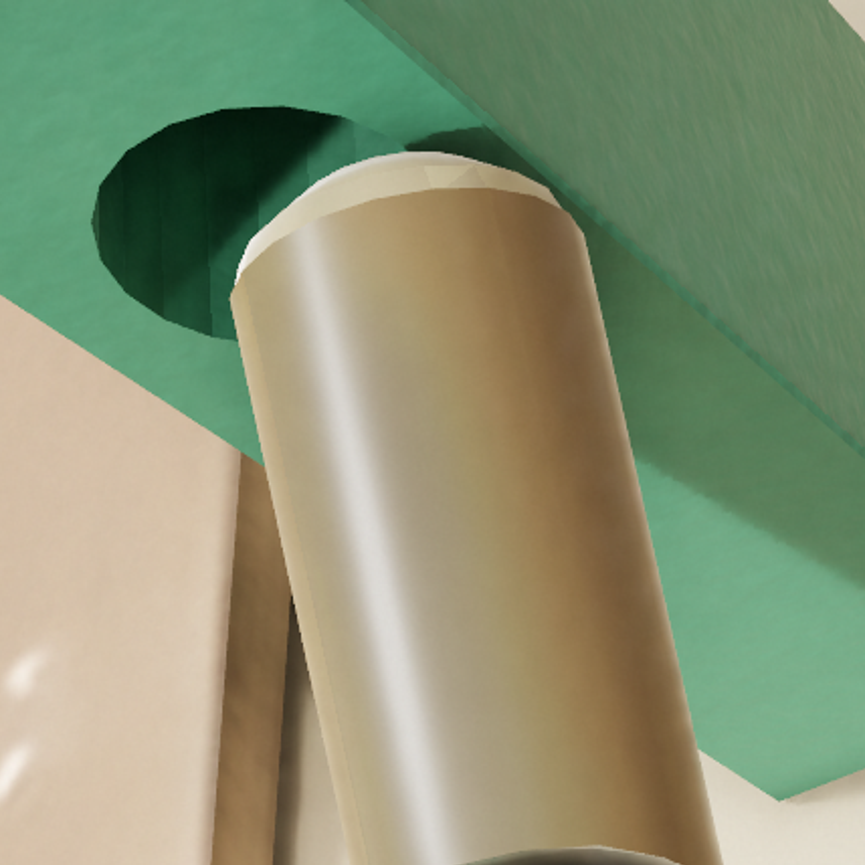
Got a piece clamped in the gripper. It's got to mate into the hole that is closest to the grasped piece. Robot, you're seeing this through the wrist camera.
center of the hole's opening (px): (273, 232)
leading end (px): (390, 196)
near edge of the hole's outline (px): (262, 105)
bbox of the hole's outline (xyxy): [93, 107, 450, 343]
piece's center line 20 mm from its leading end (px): (455, 496)
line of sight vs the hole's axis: 51°
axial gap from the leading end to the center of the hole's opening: 3 mm
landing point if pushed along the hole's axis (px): (388, 157)

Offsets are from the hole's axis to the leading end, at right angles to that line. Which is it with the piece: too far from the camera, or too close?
Too close to the camera, 7 mm.

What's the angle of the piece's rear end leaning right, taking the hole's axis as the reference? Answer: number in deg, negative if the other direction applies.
8

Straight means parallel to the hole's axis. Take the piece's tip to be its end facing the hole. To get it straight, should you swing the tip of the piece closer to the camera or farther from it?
farther

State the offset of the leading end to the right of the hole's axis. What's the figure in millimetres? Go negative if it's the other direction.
8
